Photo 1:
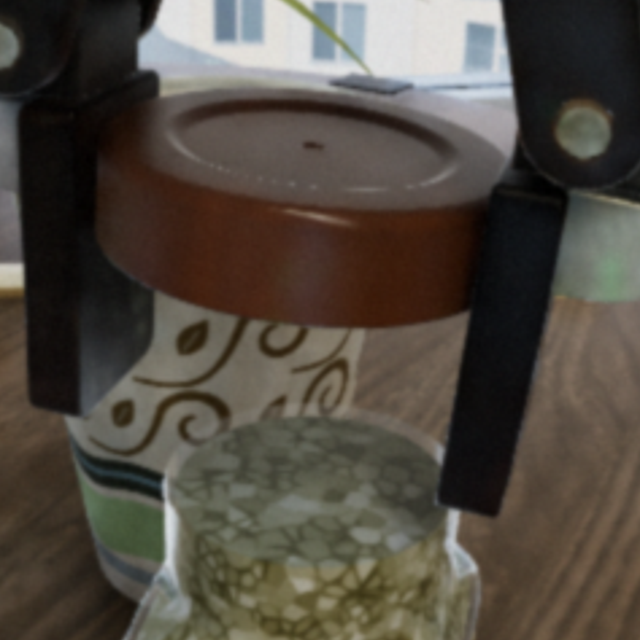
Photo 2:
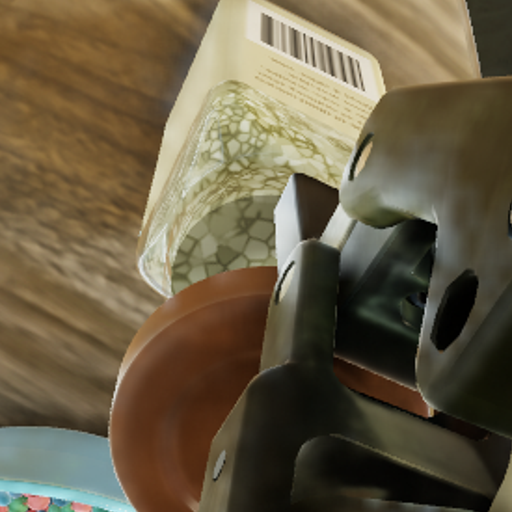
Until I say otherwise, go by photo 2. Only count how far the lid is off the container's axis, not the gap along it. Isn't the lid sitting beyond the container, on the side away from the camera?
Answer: Yes
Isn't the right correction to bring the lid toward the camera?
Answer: Yes
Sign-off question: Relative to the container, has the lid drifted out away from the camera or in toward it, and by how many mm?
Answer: Out away from the camera, 2.1 mm
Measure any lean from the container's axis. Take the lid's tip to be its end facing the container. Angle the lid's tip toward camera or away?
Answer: toward
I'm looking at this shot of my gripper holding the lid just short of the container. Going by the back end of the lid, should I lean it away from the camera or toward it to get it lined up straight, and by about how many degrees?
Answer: Away from the camera, 5°
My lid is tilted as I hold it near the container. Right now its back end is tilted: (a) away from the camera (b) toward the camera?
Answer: b
